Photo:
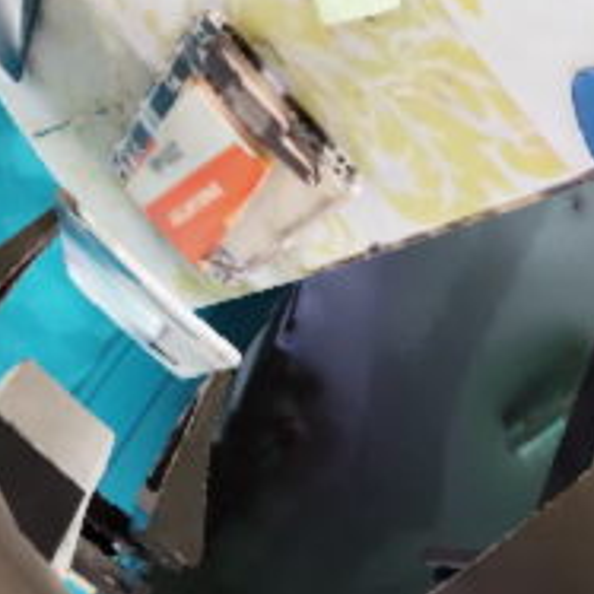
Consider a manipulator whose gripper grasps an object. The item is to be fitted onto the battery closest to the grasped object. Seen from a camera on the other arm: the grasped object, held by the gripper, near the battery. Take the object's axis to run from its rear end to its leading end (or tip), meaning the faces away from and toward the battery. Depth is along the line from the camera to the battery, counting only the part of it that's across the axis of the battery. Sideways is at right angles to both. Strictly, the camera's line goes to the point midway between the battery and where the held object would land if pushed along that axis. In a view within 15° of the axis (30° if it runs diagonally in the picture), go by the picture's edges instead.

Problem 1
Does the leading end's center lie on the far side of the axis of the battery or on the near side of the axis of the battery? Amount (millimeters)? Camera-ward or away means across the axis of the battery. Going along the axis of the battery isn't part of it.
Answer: Hard to tell from this view: somewhere between 23.0 mm to the far side and 37.0 mm to the far side. A closer look or another angle would help.

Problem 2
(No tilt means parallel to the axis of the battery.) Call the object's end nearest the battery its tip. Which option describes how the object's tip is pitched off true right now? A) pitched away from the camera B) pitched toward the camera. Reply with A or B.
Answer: B

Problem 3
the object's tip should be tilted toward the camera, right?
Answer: no

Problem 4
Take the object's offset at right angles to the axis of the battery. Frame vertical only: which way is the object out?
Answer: Toward the bottom

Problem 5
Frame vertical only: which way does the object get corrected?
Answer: Toward the top

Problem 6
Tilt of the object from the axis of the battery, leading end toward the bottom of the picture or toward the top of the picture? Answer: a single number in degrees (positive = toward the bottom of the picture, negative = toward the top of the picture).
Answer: -4

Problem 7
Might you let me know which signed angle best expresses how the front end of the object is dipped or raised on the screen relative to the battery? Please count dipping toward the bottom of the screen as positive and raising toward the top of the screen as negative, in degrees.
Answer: -4°

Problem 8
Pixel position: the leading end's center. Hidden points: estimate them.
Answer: (132, 299)

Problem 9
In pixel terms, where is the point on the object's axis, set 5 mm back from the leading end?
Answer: (126, 308)

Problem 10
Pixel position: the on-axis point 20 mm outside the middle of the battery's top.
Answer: (162, 221)

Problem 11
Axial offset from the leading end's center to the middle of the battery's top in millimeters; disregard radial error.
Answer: 42.8 mm

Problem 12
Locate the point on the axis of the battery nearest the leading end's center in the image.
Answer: (128, 261)

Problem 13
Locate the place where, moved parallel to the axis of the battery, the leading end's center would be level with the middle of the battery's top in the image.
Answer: (189, 230)
